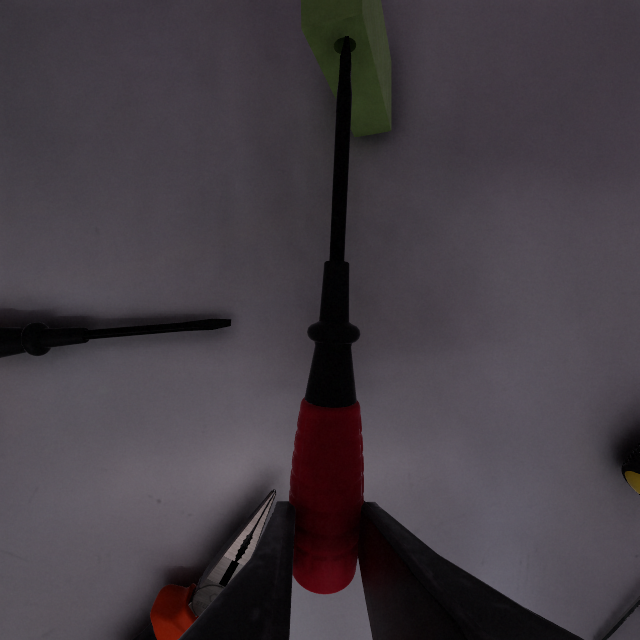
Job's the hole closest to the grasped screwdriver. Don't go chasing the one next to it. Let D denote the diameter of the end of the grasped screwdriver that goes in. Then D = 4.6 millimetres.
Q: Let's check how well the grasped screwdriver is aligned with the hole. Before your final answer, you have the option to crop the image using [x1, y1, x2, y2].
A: [260, 0, 460, 200]
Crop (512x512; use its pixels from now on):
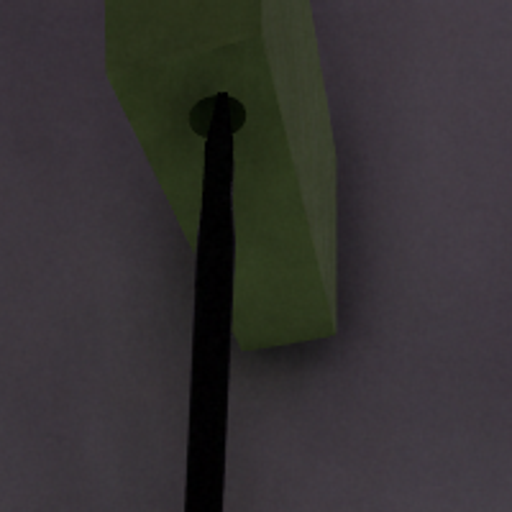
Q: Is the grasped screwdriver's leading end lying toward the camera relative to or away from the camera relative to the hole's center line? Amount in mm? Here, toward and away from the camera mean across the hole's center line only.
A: 7 mm toward
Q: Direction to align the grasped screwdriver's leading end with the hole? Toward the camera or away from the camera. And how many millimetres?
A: 7 mm away
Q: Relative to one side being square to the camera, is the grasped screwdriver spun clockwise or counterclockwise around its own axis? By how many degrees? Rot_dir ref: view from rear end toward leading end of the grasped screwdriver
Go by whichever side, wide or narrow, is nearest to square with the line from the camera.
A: 4.8° counterclockwise
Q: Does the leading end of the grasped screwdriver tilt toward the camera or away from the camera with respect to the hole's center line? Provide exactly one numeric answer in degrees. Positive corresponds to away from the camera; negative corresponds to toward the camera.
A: 1.7
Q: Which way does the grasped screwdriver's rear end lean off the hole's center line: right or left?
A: Left
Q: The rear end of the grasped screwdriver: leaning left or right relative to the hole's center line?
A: Left
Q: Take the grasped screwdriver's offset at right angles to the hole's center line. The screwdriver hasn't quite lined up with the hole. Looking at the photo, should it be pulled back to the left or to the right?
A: It should be pulled back to the left.
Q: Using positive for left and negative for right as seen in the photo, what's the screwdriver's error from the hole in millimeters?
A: -1 mm
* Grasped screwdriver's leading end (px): [222, 95]
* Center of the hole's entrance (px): [217, 117]
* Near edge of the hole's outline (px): [216, 95]
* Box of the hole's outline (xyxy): [188, 95, 246, 138]
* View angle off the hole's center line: 54.7°
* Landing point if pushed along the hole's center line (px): [222, 72]
